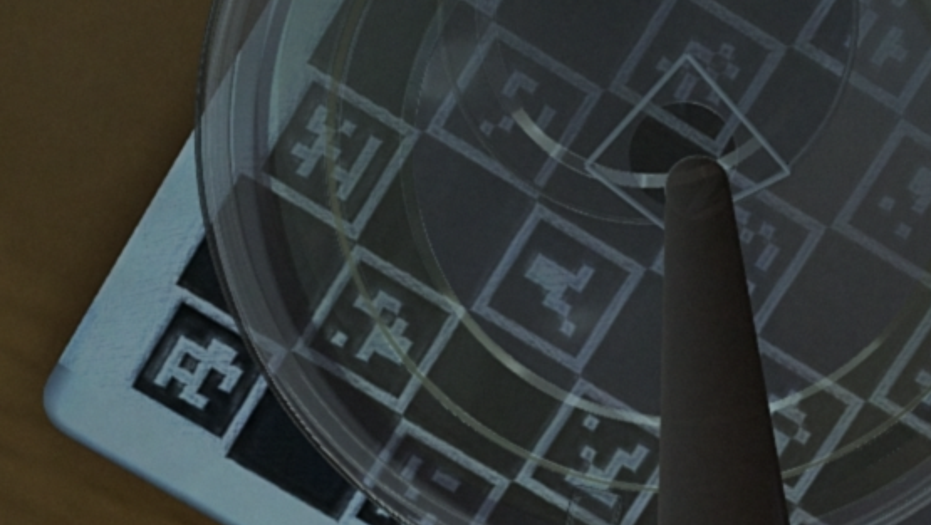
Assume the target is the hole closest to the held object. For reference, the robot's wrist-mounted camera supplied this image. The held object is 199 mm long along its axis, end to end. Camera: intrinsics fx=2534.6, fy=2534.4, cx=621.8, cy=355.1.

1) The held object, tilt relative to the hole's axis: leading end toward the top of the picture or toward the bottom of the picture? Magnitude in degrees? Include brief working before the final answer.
Leading end at (697, 188)
50 mm back along its center line: (704, 274)
If it were straight, that would be at (712, 323)
The difference has a component of 48.5 px toward the top of the picture
At about 13.52 px/mm, that's 48.5 / 13.52 = 3.6 mm
Its tail end leans asin(3.6 / 50) = 4° that way, so its leading end points toward the bottom of the picture
Answer: 4° down
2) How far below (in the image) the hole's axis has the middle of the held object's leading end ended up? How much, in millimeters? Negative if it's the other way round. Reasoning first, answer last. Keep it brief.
Leading end at (697, 188), hole at (693, 146)
Gap along the axis ≈ 31.6 mm
Pushed straight in, it lands at (691, 128)
Its miss has a component of 18.5 px toward the top of the picture
Scale that way ≈ 9.58 px/mm
Offset = 18.5 / 9.58 = 1.9 mm
Answer: -1.9
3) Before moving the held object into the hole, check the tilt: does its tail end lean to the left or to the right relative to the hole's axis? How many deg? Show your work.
Leading end at (697, 188)
50 mm back along its center line: (704, 274)
If it were straight, that would be at (712, 323)
The difference has a component of 8.5 px to the left
At about 13.92 px/mm, that's 8.5 / 13.92 = 0.6 mm
Its tail end leans asin(0.6 / 50) = 1° that way, so its leading end points to the right
Answer: 1° left
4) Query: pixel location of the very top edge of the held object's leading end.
(697, 154)
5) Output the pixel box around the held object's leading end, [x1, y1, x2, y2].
[664, 155, 730, 220]
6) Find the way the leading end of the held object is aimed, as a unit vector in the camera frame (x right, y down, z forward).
[0.02, -0.19, 0.98]
